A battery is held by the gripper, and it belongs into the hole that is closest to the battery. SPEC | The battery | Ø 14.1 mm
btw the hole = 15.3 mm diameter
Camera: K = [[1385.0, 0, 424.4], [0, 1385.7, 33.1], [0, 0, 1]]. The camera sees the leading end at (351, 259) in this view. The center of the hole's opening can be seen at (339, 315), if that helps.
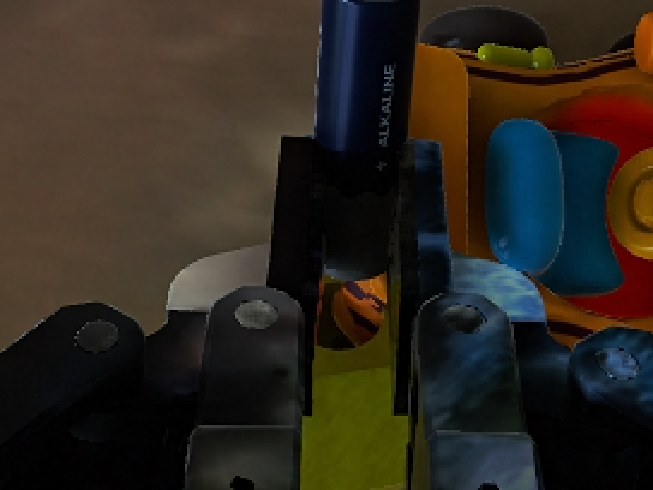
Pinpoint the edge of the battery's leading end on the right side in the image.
(394, 261)
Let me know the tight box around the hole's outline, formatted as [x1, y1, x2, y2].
[296, 282, 382, 349]
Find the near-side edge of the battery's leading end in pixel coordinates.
(349, 288)
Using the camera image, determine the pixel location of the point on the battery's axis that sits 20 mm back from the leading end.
(359, 156)
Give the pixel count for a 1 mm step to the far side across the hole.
4.4
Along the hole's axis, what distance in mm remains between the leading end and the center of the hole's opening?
25.8 mm
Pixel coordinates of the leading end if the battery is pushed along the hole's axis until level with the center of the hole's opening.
(345, 363)
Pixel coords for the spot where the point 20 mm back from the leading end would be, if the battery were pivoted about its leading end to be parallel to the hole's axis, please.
(355, 167)
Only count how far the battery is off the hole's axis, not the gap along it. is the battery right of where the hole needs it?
yes
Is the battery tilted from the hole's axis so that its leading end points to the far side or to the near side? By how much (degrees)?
8° to the near side
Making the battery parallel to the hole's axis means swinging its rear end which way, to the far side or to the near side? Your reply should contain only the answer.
near side
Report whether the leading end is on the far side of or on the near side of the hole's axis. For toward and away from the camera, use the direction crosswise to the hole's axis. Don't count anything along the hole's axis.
near side
